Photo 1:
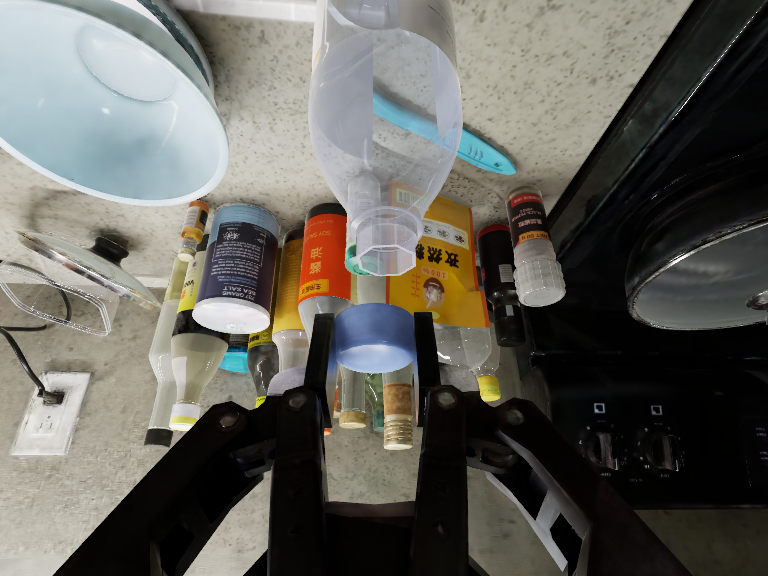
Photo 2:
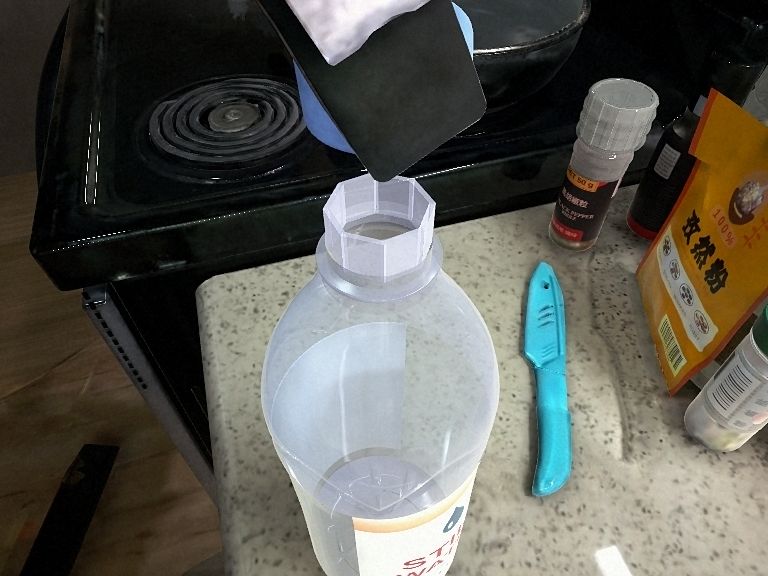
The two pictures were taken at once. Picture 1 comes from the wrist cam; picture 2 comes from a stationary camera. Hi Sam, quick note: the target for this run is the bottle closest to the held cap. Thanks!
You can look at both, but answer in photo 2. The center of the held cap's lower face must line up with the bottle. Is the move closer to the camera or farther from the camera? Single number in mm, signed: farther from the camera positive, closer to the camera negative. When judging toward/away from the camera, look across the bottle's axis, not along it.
4.8
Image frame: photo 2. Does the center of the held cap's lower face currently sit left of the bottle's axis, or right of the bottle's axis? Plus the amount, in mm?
right, 1.7 mm
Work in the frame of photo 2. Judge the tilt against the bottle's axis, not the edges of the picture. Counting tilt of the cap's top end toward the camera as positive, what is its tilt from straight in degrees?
2°
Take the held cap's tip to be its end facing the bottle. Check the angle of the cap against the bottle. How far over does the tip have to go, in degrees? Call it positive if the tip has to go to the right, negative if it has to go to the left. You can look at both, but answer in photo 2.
-5°
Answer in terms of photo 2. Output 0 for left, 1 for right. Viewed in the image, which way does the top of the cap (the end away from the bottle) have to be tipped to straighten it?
1
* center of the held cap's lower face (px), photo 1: (374, 323)
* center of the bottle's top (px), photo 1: (386, 261)
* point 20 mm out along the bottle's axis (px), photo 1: (387, 303)
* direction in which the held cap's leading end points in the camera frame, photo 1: [-0.01, -0.84, 0.55]
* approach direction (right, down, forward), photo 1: [-0.01, -0.88, 0.48]
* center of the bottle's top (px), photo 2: (379, 205)
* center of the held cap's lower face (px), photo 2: (387, 104)
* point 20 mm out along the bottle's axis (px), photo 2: (378, 132)
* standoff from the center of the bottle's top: 29.0 mm
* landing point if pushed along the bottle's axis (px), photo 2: (386, 219)
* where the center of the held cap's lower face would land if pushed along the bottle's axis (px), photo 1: (374, 261)
